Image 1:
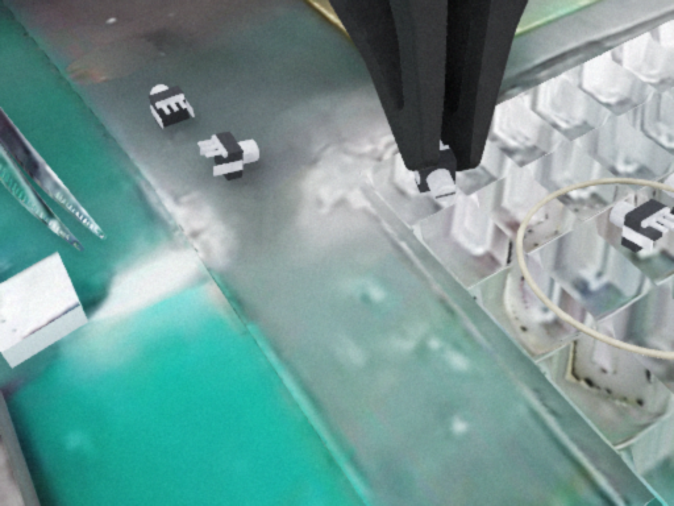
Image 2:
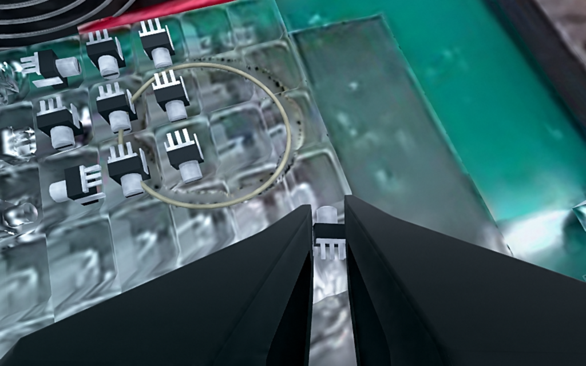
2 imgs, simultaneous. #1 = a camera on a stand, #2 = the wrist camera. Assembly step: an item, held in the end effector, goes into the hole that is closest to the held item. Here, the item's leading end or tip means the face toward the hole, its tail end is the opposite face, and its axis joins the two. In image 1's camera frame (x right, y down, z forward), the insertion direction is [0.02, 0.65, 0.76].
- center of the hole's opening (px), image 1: [412, 185]
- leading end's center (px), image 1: [434, 182]
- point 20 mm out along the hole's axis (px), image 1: [417, 127]
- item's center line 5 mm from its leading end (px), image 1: [435, 170]
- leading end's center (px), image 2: [324, 239]
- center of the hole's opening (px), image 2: [341, 247]
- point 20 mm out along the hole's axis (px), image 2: [354, 235]
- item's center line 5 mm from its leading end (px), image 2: [328, 235]
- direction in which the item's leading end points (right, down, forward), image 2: [-0.13, 0.41, 0.90]
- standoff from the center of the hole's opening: 2 mm
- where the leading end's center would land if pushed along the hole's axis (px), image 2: [323, 240]
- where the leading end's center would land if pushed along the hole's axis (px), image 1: [434, 187]
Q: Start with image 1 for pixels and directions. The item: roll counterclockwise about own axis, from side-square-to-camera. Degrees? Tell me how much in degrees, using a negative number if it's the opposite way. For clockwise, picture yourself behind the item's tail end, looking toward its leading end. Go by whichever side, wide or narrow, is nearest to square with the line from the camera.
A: 19.6
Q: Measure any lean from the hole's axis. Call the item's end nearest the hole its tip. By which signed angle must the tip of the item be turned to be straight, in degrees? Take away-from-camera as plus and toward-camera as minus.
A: -5.9°
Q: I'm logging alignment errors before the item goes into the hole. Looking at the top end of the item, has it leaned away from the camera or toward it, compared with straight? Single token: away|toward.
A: toward
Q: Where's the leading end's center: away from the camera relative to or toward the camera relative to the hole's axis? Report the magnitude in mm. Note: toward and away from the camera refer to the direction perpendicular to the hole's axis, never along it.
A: 0 mm
